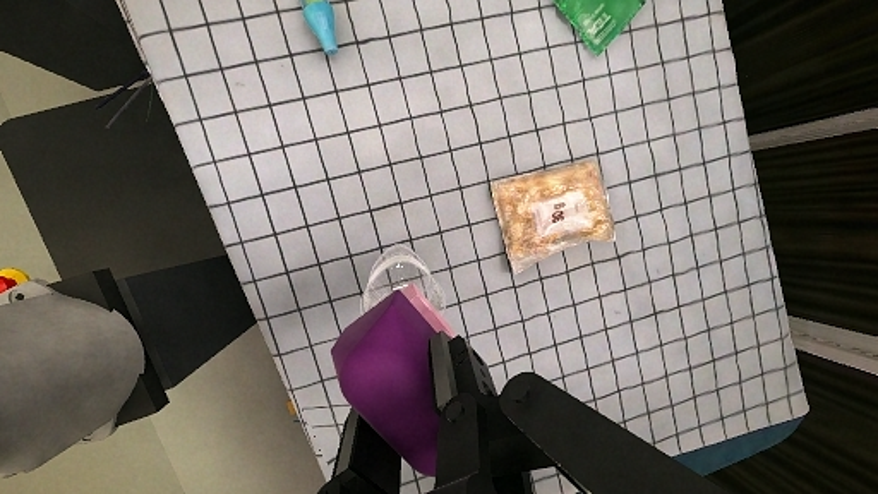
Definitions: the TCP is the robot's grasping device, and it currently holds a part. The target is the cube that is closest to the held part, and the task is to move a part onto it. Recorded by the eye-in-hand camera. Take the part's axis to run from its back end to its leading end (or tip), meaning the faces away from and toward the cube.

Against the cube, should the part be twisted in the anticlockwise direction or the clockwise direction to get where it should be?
anticlockwise

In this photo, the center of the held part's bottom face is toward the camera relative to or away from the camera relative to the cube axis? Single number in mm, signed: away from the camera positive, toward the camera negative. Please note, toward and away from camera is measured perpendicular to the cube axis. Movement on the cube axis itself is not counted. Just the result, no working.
0.3

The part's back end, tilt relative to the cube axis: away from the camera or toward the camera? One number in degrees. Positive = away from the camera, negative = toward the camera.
8

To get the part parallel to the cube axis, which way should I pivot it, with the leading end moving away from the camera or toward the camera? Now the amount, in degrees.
8° away

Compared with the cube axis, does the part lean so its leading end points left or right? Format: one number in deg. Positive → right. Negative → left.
8

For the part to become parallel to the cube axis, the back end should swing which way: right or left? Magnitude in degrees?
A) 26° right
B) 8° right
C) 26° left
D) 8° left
B
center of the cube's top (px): (414,343)
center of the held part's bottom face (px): (416,361)
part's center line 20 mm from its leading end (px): (414,391)
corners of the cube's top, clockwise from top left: (363,340), (417,294), (463,346), (411,391)
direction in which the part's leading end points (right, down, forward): [-0.02, -0.24, 0.97]
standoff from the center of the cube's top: 19.1 mm
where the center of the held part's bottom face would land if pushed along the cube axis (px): (414,344)
